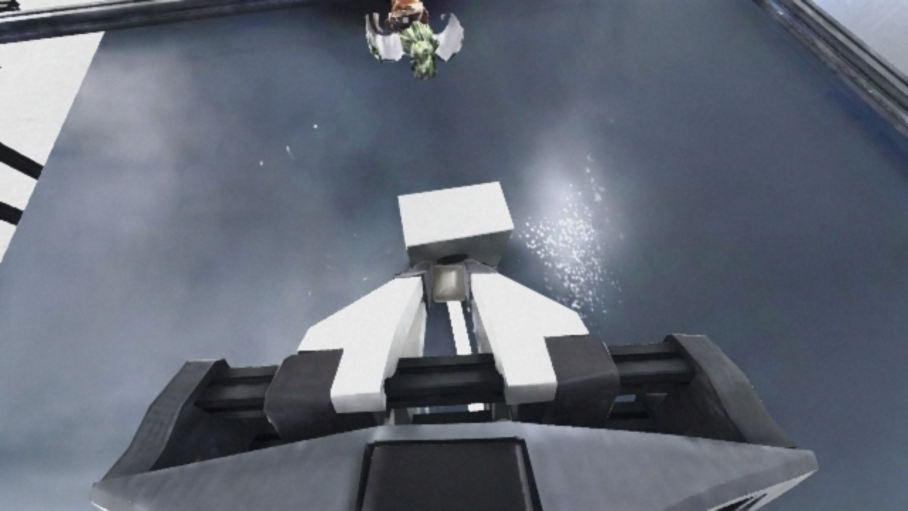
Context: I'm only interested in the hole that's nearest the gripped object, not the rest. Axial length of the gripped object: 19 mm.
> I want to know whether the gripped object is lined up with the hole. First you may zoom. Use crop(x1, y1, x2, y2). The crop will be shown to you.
crop(380, 210, 530, 360)
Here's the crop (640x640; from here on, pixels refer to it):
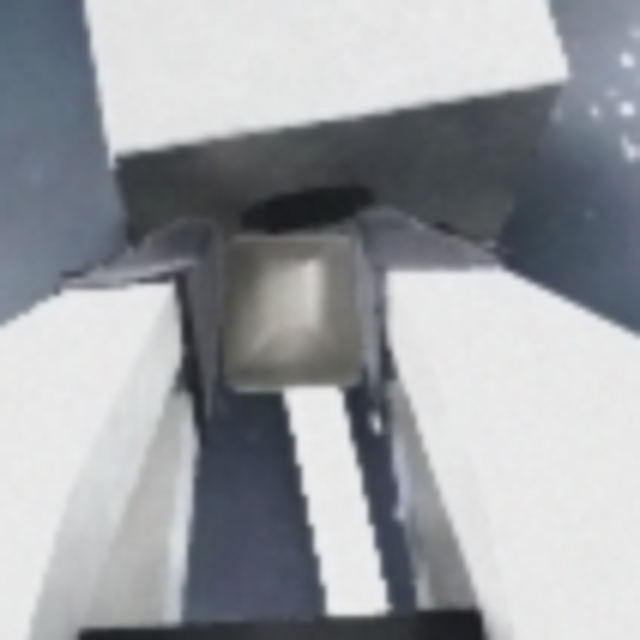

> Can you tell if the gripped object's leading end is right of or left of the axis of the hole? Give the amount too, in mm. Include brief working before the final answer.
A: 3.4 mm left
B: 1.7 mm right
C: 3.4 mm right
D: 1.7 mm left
Leading end at [287, 241], hole at [307, 209]
Gap along the axis ≈ 3.9 mm
Pushed straight in, it lands at [281, 214]
Its miss has a component of 26.4 px left
Scale that way ≈ 7.68 px/mm
Offset = 26.4 / 7.68 = 3.4 mm
Answer: A

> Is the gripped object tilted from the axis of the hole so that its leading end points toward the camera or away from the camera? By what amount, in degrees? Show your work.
If it were straight, the gripped object would be seen about 68° from end-on
It's seen about 68° from end-on
Its rear end leans 68 - 68 = 0°
Answer: 0 deg

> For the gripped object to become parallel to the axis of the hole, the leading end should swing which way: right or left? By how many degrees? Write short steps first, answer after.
Leading end at [287, 241]
10 mm back along its center line: [291, 315]
If it were straight, that would be at [303, 313]
The difference has a component of 12.2 px left
At about 7.95 px/mm, that's 12.2 / 7.95 = 1.5 mm
Its rear end leans asin(1.5 / 10) = 9° that way, so its leading end points right
Answer: Left, 9 deg
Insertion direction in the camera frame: [-0.20, -0.89, 0.41]
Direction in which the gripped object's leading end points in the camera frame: [-0.05, -0.91, 0.40]
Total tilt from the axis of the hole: 9 deg
